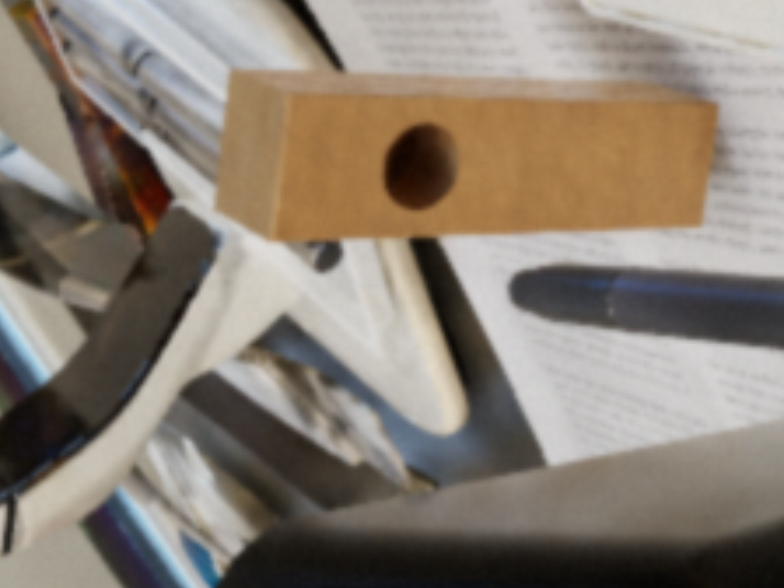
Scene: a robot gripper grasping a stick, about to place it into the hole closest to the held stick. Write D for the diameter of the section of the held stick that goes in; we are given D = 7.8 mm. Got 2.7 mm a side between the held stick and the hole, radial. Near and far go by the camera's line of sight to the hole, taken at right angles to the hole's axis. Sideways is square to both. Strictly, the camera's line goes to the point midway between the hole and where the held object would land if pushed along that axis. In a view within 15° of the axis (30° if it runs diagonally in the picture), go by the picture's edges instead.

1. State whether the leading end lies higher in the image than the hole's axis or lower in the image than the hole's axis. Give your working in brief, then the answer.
Leading end at [517, 288], hole at [422, 167]
Gap along the axis ≈ 29.8 mm
Pushed straight in, it lands at [403, 231]
Its miss has a component of 66.1 px down in the image
Scale that way ≈ 6.76 px/mm
Offset = 66.1 / 6.76 = 9.8 mm
Answer: lower

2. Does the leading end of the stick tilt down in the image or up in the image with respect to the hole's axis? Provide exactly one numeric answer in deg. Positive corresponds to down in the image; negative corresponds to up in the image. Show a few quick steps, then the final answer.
Leading end at [517, 288]
30 mm back along its center line: [679, 303]
If it were straight, that would be at [658, 360]
The difference has a component of 60.0 px up in the image
At about 8.3 px/mm, that's 60.0 / 8.3 = 7.2 mm
Its back end leans asin(7.2 / 30) = 14° that way, so its leading end points down in the image
Answer: 14
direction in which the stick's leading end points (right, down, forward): [-0.68, 0.05, 0.73]
